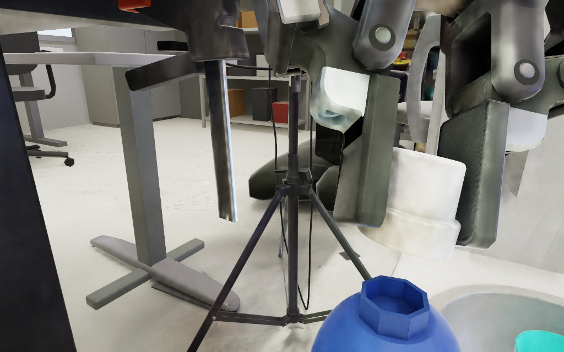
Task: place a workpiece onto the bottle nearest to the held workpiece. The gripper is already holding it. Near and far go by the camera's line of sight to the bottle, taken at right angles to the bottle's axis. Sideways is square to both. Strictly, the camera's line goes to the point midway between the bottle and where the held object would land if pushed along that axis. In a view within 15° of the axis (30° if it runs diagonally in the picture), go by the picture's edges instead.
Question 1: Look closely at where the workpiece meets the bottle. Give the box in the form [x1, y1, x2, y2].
[260, 102, 510, 352]
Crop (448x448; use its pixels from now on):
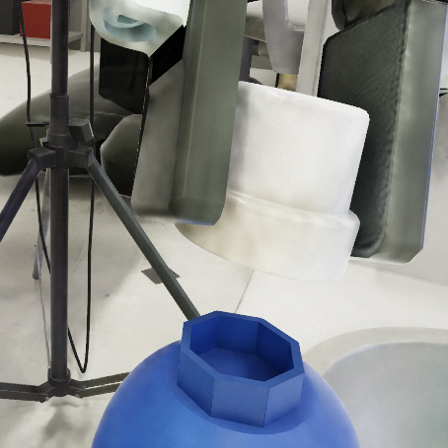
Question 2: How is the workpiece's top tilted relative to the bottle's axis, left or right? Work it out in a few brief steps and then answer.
Leading end at (254, 246)
20 mm back along its center line: (291, 118)
If it were straight, that would be at (271, 120)
The difference has a component of 20.4 px right
At about 7.53 px/mm, that's 20.4 / 7.53 = 2.7 mm
Its top leans asin(2.7 / 20) = 8° that way, so its leading end points left
Answer: right
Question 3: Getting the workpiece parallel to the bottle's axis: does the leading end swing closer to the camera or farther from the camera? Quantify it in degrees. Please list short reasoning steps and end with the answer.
If it were straight, the workpiece would be seen about 63° from end-on
It's seen about 75° from end-on
Its top leans 75 - 63 = 12° farther from the camera, so its leading end points closer to the camera
Answer: 12° farther
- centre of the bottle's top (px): (240, 345)
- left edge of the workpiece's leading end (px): (173, 221)
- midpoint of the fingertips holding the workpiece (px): (262, 234)
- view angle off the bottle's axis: 55°
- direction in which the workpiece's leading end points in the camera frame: [-0.21, 0.96, 0.17]
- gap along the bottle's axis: 17.8 mm
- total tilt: 14°
